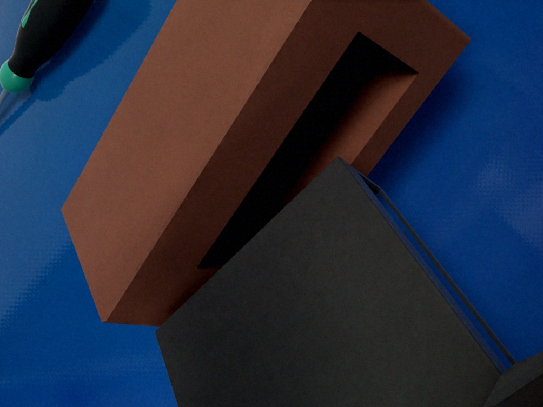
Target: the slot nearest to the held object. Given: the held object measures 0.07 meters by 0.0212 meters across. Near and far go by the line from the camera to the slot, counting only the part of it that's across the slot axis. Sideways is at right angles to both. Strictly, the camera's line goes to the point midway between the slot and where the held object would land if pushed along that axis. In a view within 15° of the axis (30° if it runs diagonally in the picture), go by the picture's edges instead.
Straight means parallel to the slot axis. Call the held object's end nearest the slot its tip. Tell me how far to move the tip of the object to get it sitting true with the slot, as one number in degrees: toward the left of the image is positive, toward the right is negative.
6°
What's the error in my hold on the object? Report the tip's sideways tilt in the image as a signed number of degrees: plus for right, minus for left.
6°
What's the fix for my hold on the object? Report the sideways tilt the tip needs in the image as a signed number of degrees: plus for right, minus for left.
-6°
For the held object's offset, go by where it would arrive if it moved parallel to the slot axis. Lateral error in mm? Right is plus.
-23.2 mm
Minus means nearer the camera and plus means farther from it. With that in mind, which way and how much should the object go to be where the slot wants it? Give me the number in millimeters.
-6.9 mm
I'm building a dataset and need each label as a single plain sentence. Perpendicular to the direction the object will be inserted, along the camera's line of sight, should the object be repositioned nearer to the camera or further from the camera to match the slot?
It should be repositioned nearer to the camera.
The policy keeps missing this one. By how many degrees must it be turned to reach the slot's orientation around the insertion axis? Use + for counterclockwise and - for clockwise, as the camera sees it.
9°
